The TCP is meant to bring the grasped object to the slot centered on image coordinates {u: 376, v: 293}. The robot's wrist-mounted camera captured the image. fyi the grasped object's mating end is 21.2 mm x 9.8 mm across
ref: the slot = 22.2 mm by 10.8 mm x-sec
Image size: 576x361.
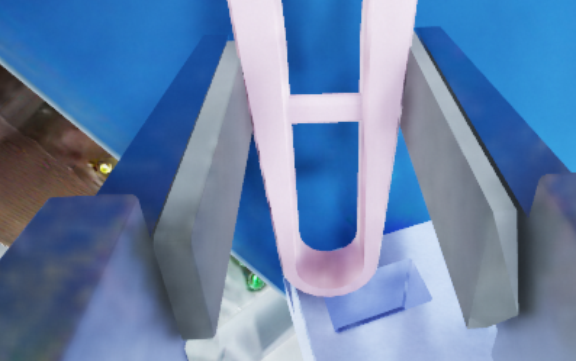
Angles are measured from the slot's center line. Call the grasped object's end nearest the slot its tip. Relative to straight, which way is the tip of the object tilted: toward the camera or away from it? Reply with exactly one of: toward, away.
toward

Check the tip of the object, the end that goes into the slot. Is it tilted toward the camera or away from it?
Toward the camera

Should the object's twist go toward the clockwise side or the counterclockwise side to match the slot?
counterclockwise

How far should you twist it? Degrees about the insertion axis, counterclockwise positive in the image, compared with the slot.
+16

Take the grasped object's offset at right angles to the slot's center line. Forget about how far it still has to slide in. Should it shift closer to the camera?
Yes

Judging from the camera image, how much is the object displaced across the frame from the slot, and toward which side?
10.1 mm toward the left

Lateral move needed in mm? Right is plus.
10.1 mm
